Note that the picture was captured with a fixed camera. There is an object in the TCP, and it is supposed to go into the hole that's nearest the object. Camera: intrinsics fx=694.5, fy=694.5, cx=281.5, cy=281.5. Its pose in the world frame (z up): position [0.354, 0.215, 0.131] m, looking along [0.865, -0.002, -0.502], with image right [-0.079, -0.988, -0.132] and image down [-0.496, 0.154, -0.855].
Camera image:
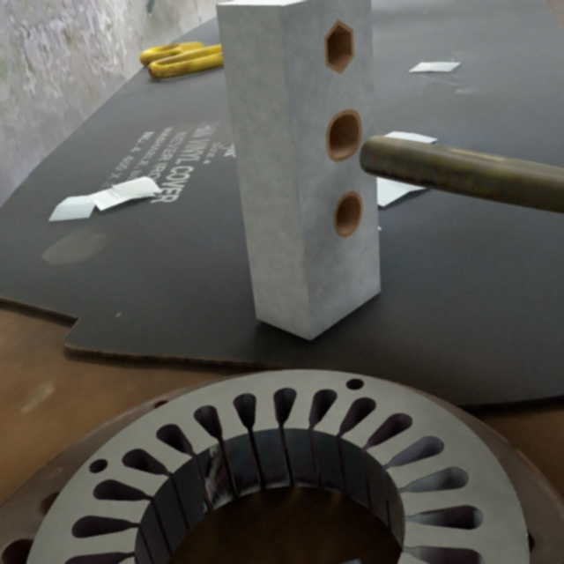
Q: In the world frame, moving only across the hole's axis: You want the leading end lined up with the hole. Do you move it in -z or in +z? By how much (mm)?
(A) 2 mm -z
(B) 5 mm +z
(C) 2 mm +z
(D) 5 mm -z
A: B
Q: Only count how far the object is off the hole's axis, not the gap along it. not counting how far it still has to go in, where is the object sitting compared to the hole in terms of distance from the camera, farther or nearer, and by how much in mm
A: farther, 4 mm
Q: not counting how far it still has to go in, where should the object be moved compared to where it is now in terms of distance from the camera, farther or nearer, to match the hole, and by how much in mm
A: nearer, 4 mm
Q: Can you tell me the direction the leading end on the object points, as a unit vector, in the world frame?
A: [0.72, 0.69, 0.02]
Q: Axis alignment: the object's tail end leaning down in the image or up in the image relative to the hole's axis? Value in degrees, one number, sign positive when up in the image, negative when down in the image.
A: -1
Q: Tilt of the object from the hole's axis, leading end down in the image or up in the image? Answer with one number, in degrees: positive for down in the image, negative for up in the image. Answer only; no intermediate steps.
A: -1
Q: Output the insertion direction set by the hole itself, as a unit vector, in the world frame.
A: [0.73, 0.68, 0.00]
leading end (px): [367, 153]
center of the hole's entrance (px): [344, 135]
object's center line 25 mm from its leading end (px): [443, 168]
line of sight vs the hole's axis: 53 deg
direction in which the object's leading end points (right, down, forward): [-0.74, -0.27, 0.62]
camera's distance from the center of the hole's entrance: 20.8 cm
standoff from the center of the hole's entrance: 7 mm
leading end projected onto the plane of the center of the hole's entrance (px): [349, 150]
